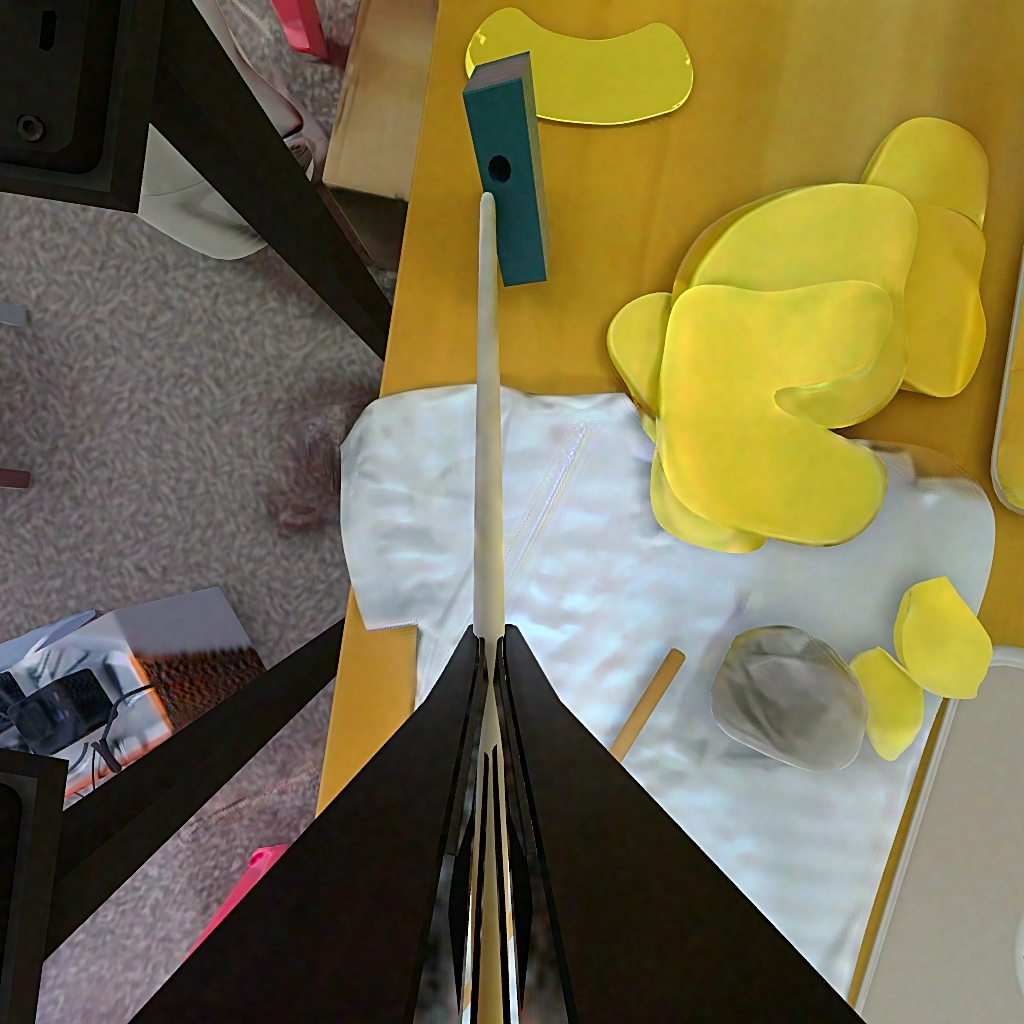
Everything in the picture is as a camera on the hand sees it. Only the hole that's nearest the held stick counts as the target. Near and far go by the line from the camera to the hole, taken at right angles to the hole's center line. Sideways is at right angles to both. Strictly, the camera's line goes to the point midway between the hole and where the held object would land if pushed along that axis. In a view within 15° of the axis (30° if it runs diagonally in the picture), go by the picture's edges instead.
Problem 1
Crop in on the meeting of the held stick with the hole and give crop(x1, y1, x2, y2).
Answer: crop(430, 130, 550, 250)
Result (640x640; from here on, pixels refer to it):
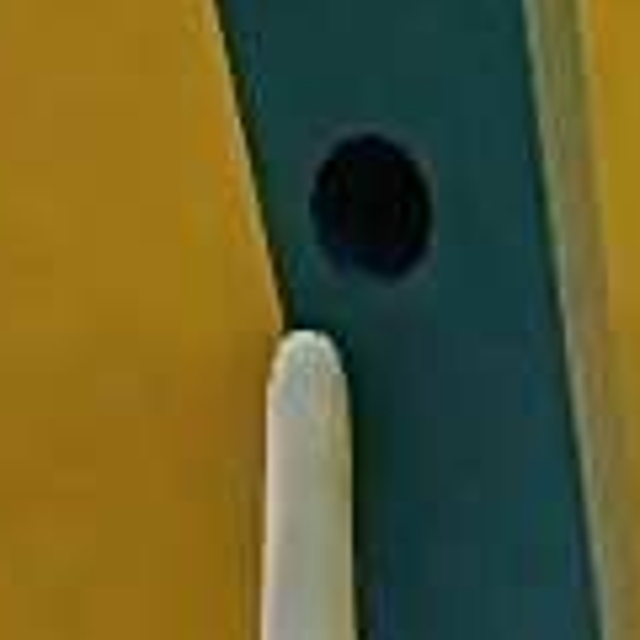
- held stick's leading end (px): [308, 353]
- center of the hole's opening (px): [371, 213]
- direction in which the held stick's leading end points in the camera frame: [-0.02, -0.96, 0.27]
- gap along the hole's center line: 6 mm
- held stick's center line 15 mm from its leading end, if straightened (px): [273, 472]
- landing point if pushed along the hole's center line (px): [321, 307]
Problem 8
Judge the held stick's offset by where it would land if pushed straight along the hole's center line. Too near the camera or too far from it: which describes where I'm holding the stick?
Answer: Too far from it.
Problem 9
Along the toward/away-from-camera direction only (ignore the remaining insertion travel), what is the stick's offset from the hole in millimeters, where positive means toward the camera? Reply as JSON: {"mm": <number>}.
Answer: {"mm": -6}
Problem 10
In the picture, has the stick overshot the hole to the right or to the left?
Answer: It has overshot to the left.
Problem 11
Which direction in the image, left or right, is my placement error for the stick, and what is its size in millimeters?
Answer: Left, 1 mm
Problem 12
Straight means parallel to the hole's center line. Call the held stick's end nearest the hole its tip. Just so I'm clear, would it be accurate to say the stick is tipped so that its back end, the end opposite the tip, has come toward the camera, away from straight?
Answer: No
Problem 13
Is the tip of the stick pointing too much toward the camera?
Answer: Yes
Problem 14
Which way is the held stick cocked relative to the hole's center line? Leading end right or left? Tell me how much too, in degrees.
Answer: left, 11 degrees
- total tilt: 16 degrees
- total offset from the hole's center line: 6 mm
